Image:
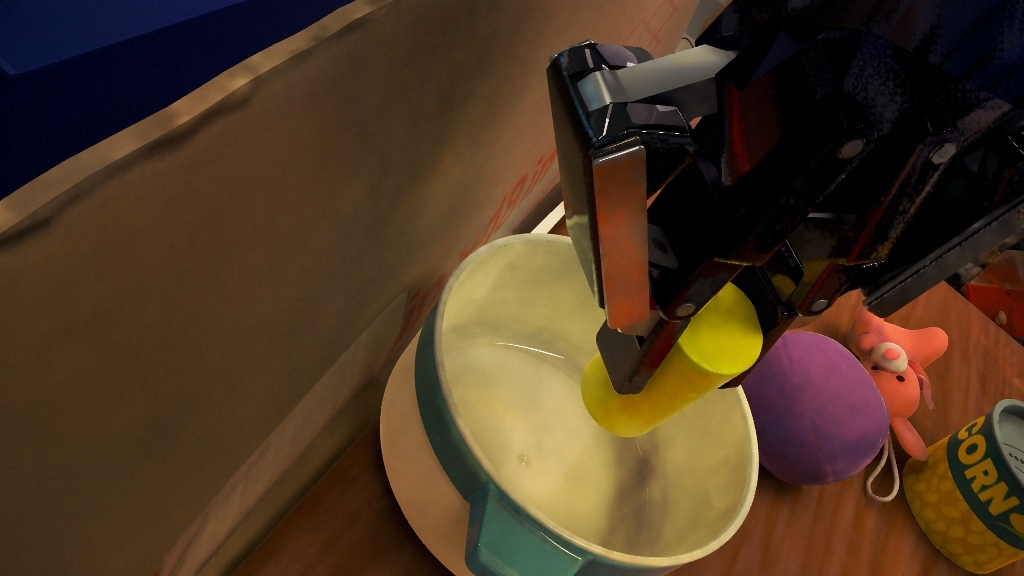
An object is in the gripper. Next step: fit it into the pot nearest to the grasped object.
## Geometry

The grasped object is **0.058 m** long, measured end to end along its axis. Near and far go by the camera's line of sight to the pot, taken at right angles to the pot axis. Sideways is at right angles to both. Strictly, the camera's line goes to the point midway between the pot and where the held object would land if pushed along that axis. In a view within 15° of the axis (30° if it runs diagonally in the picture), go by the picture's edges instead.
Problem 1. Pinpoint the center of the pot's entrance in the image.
[607, 380]
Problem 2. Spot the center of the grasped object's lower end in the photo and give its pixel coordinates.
[621, 393]
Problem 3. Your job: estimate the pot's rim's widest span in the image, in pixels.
370 px
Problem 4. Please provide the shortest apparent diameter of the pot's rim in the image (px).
246 px
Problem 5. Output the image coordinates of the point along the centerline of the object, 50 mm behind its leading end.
[701, 334]
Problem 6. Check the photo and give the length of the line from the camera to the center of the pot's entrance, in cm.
30.1 cm
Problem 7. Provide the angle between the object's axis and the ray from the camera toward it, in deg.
33.3 deg
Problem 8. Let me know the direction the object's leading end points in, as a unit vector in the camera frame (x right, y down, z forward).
[-0.34, 0.42, 0.84]
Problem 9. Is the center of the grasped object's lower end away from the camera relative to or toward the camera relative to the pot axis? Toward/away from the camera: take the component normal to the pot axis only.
Toward
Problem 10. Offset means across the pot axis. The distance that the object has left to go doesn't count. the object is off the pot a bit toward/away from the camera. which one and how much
toward, 4 mm
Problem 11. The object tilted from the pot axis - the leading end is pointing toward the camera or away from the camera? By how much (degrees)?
Away, 15.0 deg
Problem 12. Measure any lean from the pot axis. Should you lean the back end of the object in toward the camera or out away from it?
away
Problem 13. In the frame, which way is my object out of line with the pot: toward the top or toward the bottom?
bottom
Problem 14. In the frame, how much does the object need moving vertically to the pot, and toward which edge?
6 mm, toward the top edge
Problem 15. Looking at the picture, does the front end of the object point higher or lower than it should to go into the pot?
higher
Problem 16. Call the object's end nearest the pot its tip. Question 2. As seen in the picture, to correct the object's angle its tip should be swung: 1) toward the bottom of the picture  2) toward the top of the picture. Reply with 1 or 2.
1
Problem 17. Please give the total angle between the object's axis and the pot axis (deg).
15.2 deg
